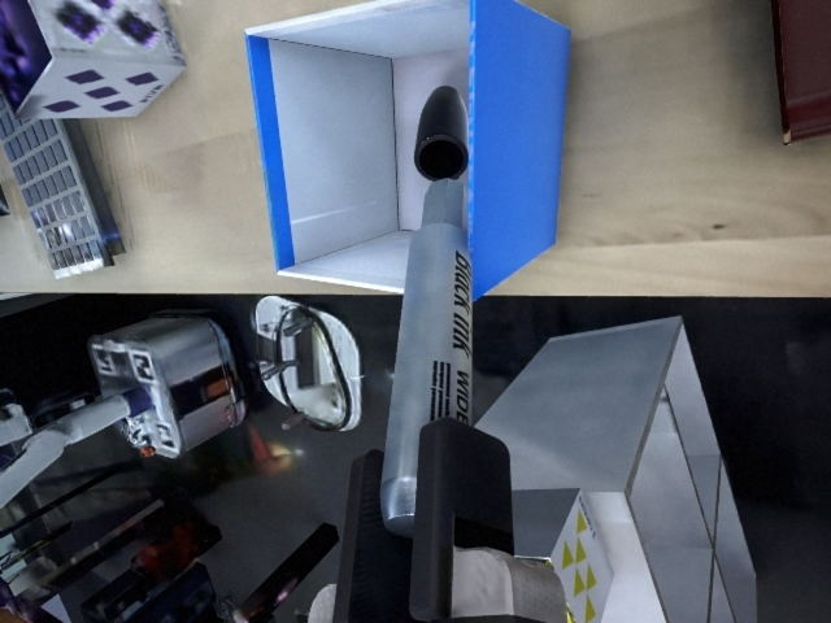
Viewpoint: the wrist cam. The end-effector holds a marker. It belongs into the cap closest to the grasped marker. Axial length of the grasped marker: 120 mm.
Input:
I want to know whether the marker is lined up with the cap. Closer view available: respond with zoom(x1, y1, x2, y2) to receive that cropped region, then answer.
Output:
zoom(360, 110, 590, 340)
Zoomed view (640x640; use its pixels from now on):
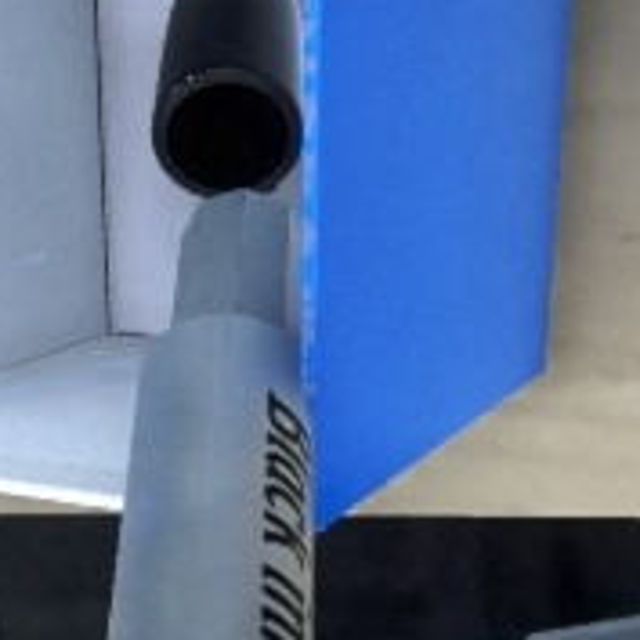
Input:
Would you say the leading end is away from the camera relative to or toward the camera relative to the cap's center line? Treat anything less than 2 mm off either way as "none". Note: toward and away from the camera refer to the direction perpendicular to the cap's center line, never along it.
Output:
none
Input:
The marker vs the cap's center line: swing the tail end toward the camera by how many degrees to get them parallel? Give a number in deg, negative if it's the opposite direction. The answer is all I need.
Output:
0
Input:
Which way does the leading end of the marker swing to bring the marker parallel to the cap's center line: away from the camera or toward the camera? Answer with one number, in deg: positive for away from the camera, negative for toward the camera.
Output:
0
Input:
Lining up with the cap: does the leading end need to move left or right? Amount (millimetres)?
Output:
left, 3.0 mm
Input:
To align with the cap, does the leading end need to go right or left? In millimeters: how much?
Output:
left, 3.0 mm
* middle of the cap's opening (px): (227, 138)
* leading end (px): (242, 239)
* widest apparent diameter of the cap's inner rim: 123 px
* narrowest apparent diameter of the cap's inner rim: 107 px
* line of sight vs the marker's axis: 37 degrees
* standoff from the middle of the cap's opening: 22.7 mm
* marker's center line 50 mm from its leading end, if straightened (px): (226, 516)
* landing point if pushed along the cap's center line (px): (247, 143)
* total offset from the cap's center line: 3.1 mm
